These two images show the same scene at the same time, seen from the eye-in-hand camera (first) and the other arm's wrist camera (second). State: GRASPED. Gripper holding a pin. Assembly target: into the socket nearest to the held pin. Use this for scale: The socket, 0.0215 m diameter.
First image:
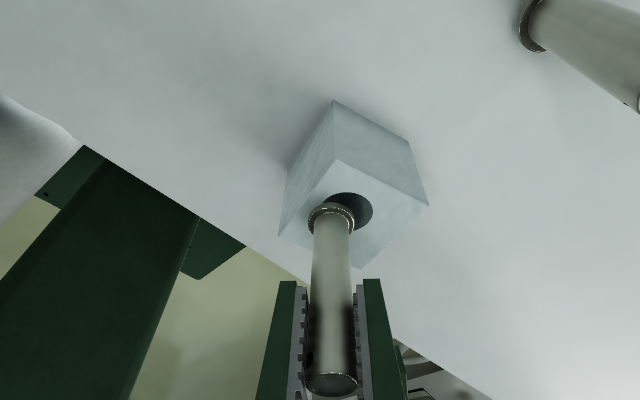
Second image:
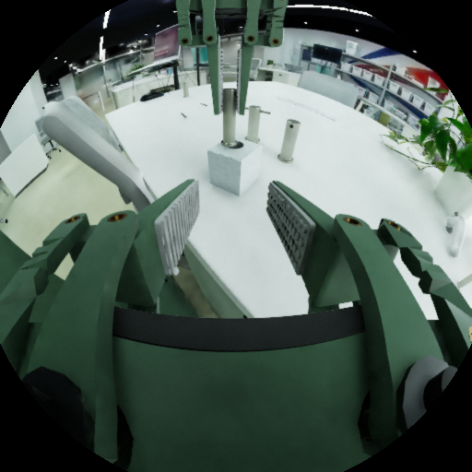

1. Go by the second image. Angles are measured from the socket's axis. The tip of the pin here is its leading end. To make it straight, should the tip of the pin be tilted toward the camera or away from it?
The tip should be tilted 3° away from the camera.
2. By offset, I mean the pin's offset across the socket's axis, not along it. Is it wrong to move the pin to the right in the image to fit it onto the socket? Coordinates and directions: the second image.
No
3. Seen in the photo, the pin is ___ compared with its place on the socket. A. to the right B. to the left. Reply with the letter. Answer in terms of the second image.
B
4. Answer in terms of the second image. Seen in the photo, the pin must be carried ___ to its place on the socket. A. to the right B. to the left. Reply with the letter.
A
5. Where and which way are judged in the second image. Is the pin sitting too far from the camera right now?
No
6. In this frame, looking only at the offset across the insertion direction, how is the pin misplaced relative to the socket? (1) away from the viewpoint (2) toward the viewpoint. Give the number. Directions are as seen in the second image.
2
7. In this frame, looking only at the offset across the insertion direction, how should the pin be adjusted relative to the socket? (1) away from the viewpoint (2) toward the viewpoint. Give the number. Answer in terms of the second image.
1
